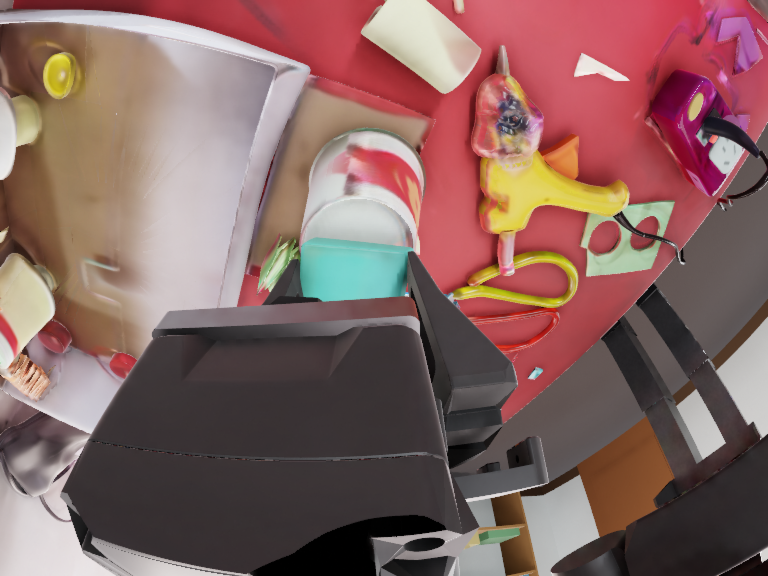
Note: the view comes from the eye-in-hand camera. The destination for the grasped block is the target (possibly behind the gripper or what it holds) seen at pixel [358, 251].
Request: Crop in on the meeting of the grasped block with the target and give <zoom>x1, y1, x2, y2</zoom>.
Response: <zoom>230, 170, 440, 380</zoom>
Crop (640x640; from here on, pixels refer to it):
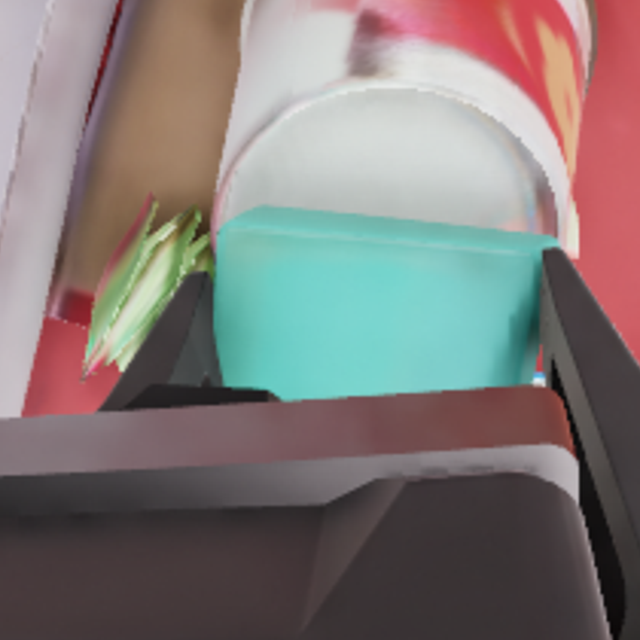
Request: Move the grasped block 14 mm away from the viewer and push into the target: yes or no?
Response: No. That move goes the wrong way. Tilt the grasped block's tail end 7 deg away from the viewer, pivoting on its leading end. Shift the grasped block 14 mm toward the viewer. Then guide it straight in.
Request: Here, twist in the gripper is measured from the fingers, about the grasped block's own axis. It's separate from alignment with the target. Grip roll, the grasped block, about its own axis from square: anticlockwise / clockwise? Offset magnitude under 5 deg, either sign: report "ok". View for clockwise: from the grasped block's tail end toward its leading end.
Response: clockwise
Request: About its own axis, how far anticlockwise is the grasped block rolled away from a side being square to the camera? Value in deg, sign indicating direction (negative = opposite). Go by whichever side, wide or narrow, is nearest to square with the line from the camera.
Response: -5
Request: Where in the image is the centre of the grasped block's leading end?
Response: (389, 336)
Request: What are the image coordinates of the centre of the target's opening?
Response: (390, 247)
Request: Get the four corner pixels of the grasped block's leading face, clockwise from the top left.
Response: (243, 200), (562, 234), (517, 455), (234, 429)
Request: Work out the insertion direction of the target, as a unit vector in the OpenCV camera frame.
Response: [-0.06, -0.63, 0.77]
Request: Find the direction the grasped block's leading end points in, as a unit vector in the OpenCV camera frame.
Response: [-0.05, -0.53, 0.85]
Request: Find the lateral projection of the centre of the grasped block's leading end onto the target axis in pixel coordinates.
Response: (390, 258)
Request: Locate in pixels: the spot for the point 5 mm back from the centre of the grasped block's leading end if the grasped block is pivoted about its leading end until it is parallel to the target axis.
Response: (389, 357)
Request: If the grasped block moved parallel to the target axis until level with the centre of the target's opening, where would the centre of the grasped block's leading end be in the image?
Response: (389, 325)
